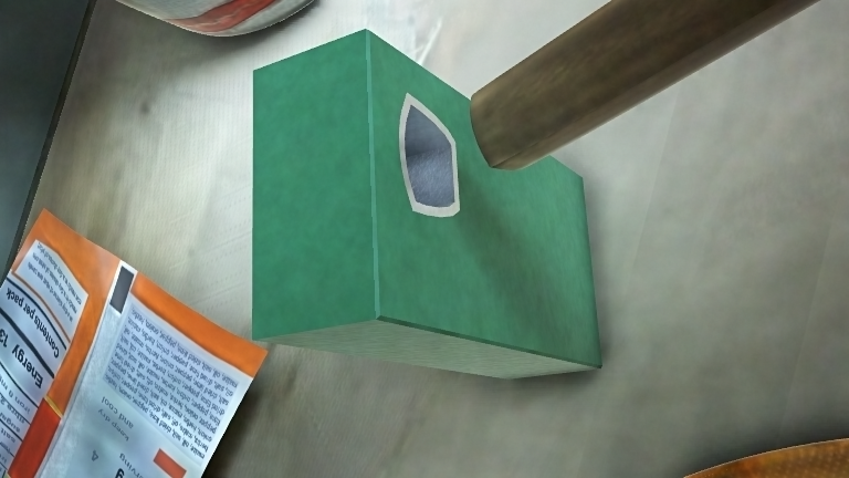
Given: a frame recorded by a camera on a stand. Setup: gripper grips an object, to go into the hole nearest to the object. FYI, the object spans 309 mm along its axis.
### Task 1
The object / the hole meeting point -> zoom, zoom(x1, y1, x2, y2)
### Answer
zoom(310, 0, 760, 450)
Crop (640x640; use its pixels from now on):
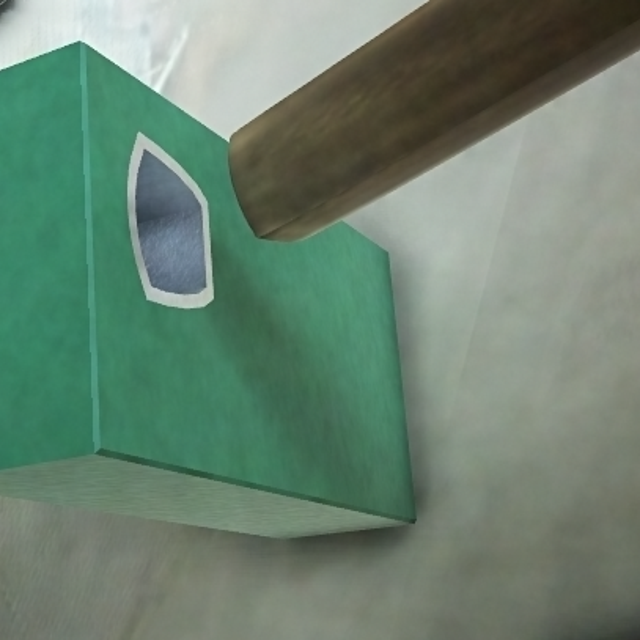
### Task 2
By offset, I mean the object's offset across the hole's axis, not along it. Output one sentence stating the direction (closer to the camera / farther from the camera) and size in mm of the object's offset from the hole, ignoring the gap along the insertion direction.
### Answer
The object is 2.9 mm farther from the camera.
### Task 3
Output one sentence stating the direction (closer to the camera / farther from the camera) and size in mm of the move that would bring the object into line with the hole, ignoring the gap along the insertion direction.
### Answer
Move it 2.9 mm closer to the camera.
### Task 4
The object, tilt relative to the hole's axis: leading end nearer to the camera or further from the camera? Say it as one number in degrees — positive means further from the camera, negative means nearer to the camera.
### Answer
+6
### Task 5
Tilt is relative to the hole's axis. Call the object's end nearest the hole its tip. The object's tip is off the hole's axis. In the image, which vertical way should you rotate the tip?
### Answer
Up
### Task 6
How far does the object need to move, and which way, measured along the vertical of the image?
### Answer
1.0 mm toward the bottom
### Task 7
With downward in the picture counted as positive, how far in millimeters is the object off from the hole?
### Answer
-1.0 mm
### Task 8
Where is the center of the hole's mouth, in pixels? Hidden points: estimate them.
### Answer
(171, 228)
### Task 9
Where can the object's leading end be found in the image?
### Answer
(262, 196)
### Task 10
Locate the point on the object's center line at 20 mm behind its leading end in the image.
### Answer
(396, 115)
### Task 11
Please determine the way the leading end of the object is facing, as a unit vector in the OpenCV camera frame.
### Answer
[-0.71, 0.39, 0.59]
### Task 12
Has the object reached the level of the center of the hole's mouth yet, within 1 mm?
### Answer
no
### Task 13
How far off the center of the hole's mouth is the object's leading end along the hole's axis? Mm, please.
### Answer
11.9 mm
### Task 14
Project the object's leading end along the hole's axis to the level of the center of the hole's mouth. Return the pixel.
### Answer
(179, 218)
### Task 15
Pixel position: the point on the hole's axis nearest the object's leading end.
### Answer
(255, 206)
